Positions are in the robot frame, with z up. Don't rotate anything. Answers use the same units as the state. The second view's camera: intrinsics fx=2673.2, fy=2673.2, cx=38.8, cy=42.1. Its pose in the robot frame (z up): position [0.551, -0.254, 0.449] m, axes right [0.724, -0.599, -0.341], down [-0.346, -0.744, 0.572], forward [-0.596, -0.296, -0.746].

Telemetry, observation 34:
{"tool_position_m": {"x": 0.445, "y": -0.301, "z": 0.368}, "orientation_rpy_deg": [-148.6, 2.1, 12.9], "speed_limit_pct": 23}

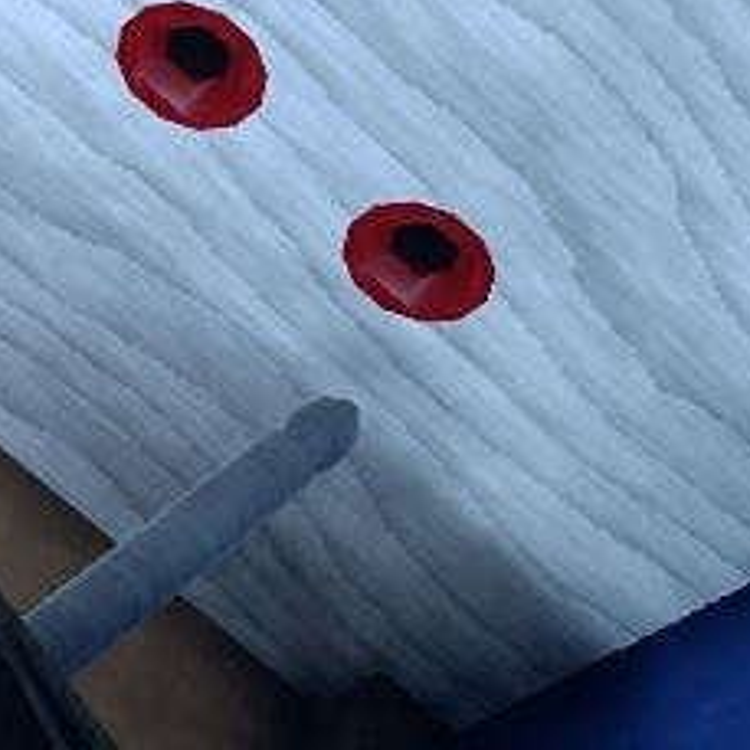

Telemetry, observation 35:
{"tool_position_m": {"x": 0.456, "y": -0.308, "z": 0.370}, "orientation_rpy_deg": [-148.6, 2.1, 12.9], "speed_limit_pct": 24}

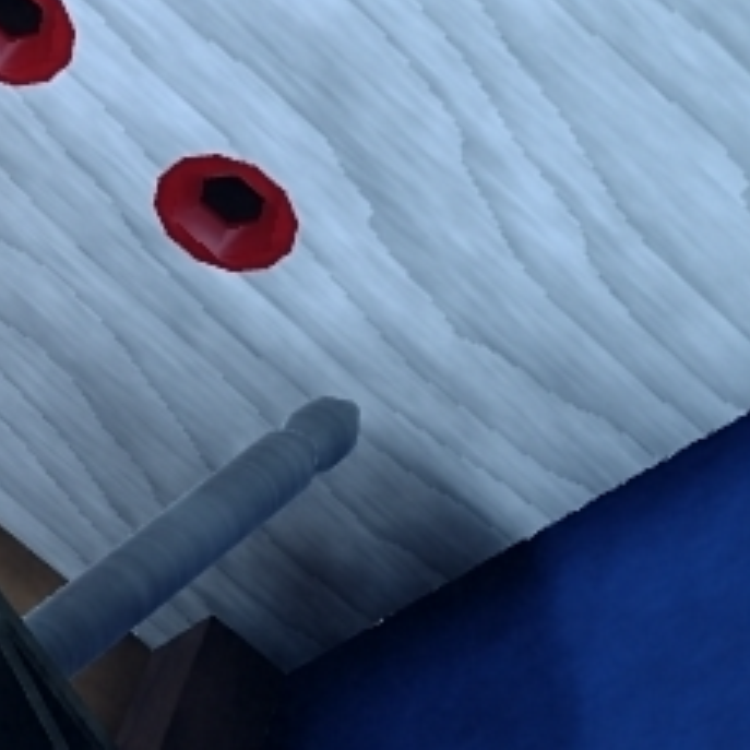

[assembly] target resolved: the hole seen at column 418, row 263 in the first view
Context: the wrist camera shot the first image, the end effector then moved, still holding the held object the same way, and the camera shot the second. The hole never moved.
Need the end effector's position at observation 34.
{"x": 0.445, "y": -0.301, "z": 0.368}
